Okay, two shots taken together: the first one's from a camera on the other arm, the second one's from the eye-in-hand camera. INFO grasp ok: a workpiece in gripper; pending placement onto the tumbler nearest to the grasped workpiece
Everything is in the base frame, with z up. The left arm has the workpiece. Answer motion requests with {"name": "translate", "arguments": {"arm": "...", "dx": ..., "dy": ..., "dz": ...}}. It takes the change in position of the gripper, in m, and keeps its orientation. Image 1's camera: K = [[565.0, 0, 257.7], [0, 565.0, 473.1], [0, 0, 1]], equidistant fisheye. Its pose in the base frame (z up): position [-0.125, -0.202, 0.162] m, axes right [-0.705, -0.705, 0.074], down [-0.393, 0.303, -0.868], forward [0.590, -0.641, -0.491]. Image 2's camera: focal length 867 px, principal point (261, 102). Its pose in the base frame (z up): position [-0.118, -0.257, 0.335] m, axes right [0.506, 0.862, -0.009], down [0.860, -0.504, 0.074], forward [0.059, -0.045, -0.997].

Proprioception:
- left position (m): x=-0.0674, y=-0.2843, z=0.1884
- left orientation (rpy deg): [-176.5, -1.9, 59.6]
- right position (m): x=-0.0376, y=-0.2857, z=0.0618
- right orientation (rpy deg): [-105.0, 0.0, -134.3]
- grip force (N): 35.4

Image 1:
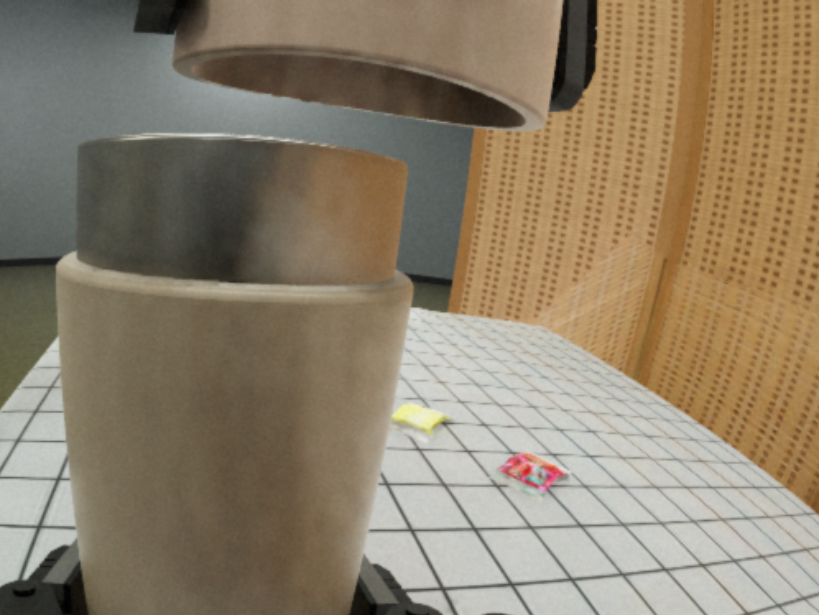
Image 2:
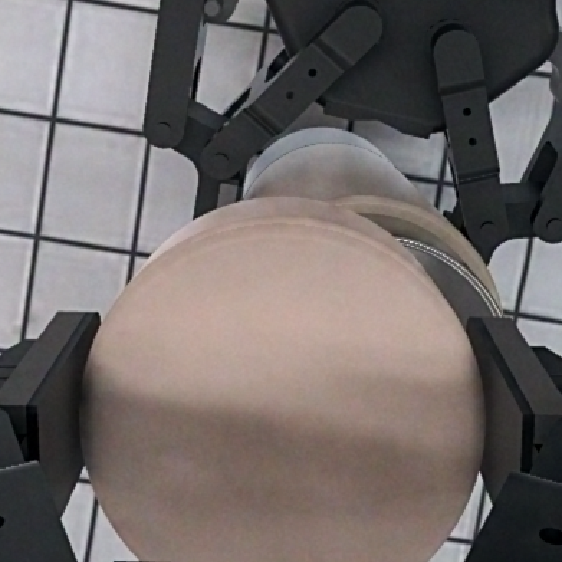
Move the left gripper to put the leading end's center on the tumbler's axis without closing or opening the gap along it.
{"name": "translate", "arguments": {"arm": "left", "dx": 0.0141, "dy": 0.0127, "dz": 0.0000}}

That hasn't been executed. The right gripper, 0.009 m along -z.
{"name": "translate", "arguments": {"arm": "right", "dx": 0.0000, "dy": 0.0000, "dz": -0.0090}}

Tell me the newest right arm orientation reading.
[-105.0, 0.0, -134.3]
